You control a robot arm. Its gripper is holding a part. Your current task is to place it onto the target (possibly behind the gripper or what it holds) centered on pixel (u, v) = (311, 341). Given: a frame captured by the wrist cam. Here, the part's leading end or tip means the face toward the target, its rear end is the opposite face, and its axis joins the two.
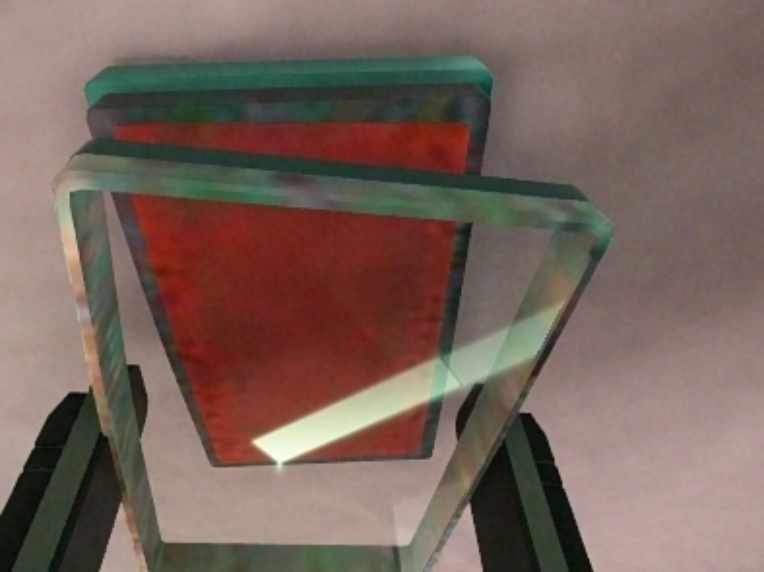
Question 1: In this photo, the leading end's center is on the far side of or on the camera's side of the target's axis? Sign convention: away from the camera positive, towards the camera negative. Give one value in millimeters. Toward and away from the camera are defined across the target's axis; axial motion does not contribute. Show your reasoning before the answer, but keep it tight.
Leading end at (307, 420), target at (311, 341)
Gap along the axis ≈ 17.0 mm
Pushed straight on, it lands at (309, 356)
Its miss has a component of 15.6 px away from the camera
Scale that way ≈ 2.63 px/mm
Offset = 15.6 / 2.63 = 5.9 mm
Answer: 5.9
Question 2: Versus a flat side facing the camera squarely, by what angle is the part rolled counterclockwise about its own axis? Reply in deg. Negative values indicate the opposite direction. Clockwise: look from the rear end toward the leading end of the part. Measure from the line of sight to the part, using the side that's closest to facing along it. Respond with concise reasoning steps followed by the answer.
Across its leading end, its midline runs from (124, 414) to (475, 425)
Square to the camera, that would run from (126, 422) to (478, 418)
So it's rolled about 4° clockwise
Answer: -4
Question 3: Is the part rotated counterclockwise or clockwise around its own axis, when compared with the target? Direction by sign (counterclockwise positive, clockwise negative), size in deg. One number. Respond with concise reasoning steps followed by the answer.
Across its leading end, its midline runs from (124, 414) to (475, 425)
Matched to the target, that would run from (128, 429) to (480, 411)
So it's rolled about 8° clockwise
Answer: -8
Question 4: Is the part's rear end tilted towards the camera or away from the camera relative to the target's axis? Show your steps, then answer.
If it were straight, the part would be seen about 59° from end-on
It's seen about 57° from end-on
Its rear end leans 59 - 57 = 2° towards the camera, so its leading end points away from the camera
Answer: Towards
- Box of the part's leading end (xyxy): [67, 133, 590, 549]
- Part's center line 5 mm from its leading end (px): (307, 442)
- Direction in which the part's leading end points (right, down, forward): [-0.06, -0.54, 0.84]
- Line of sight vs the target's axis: 51 degrees
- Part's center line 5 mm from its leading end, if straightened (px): (307, 442)
